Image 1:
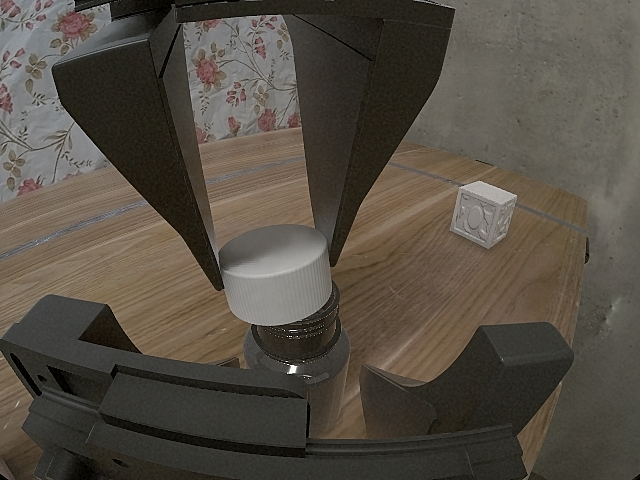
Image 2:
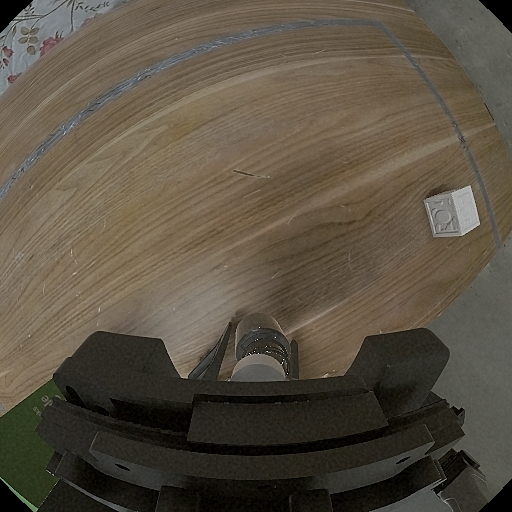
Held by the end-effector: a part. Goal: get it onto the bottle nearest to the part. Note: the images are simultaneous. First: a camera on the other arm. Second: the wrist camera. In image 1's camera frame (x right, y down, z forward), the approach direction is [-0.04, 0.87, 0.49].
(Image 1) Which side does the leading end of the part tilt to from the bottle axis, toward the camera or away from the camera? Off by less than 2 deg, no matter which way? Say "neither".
toward
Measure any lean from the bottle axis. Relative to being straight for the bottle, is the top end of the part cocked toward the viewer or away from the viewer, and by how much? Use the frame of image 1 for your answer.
Away from the viewer, 4°
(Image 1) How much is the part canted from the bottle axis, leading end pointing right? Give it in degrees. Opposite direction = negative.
+8
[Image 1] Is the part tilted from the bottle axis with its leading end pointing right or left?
right
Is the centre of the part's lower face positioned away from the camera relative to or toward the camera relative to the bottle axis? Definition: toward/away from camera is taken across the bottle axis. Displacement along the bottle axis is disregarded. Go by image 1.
toward
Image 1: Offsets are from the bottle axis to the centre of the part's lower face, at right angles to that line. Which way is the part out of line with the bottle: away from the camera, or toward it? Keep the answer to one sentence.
It is out of line toward the camera.
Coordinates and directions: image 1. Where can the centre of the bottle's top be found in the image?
[296, 291]
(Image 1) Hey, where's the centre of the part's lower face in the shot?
[279, 291]
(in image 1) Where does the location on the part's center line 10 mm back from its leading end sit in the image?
[274, 267]
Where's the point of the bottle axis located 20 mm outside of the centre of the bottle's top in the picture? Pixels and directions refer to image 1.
[295, 244]
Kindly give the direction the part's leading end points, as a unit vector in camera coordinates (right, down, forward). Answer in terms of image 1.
[0.10, 0.90, 0.43]
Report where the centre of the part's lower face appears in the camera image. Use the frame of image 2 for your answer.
[258, 377]
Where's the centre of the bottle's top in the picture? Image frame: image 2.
[267, 370]
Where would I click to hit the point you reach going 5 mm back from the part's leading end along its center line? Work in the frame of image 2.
[258, 380]
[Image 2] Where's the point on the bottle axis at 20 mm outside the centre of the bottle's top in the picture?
[271, 385]
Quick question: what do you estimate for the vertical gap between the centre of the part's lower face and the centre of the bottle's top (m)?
0.0037
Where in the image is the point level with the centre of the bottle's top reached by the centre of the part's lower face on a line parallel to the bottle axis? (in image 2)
[258, 375]
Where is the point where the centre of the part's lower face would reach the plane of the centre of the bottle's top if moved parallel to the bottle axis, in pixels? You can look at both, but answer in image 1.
[280, 299]
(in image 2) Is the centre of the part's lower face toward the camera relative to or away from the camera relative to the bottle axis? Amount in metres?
0.0022 m away
